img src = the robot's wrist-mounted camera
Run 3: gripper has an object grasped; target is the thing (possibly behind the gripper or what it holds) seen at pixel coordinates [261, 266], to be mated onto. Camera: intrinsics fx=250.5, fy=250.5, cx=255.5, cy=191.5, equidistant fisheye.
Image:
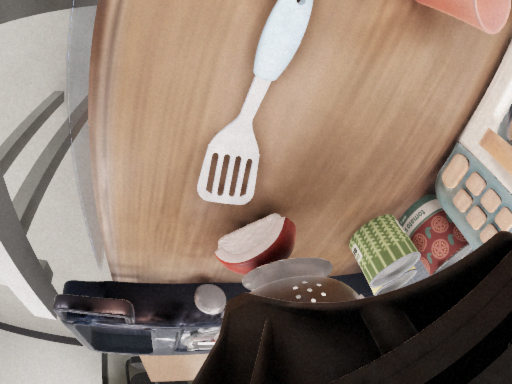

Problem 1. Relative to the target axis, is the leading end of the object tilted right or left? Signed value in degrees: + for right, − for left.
+8
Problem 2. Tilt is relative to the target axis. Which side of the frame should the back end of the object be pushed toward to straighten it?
Right
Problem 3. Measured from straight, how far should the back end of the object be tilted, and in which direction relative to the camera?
3°, toward the camera
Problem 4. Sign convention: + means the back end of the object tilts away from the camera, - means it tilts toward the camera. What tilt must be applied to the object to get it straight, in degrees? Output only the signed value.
-3
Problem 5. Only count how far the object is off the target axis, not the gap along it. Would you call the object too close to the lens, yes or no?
No
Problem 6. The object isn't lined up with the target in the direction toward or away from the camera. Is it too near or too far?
Too far
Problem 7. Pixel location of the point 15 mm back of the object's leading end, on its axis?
[291, 297]
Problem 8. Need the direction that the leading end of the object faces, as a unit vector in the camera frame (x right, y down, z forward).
[-0.10, -0.75, 0.66]
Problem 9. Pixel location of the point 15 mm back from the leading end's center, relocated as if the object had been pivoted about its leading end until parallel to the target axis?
[294, 296]
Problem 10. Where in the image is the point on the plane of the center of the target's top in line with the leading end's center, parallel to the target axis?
[282, 261]
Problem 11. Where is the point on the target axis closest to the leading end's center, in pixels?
[265, 281]
